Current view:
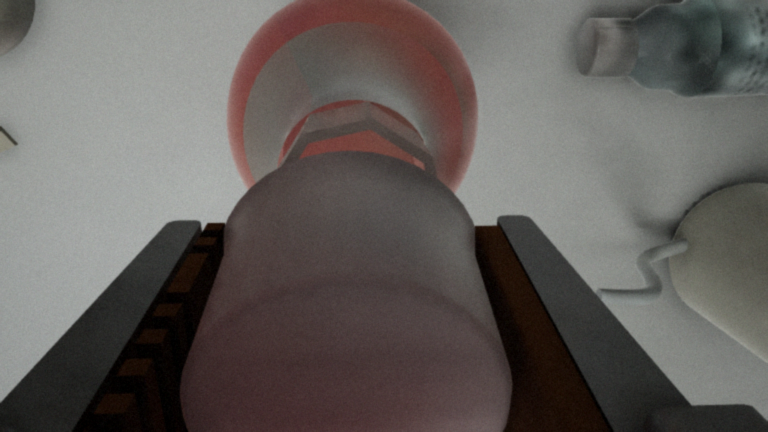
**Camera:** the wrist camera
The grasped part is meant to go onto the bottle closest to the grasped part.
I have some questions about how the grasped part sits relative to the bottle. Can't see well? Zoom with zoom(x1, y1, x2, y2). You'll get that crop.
zoom(100, 12, 520, 432)
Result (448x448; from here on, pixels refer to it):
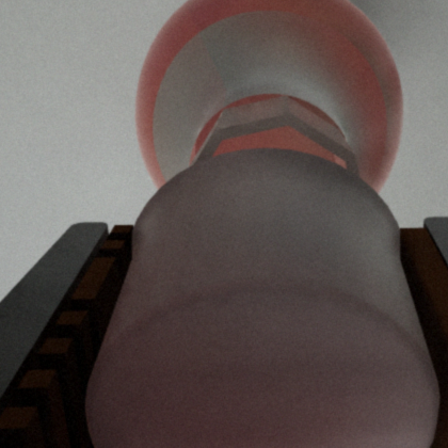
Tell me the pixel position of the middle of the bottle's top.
[273, 209]
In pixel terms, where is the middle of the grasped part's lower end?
[267, 276]
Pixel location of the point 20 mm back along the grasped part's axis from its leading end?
[265, 409]
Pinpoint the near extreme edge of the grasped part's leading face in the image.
[262, 147]
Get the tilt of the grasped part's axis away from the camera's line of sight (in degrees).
35°
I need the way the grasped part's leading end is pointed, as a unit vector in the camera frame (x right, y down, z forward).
[-0.04, -0.49, 0.87]
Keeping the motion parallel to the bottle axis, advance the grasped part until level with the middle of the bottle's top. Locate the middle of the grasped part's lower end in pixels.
[267, 246]
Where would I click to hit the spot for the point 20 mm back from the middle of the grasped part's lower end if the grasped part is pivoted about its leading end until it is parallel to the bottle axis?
[269, 368]
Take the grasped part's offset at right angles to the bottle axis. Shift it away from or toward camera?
Toward
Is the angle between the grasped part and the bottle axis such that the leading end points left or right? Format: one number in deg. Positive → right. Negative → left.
1
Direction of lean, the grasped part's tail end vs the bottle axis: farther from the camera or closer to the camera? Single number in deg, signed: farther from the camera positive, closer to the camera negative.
12
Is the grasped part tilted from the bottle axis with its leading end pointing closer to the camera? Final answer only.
Yes
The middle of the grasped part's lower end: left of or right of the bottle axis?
Left
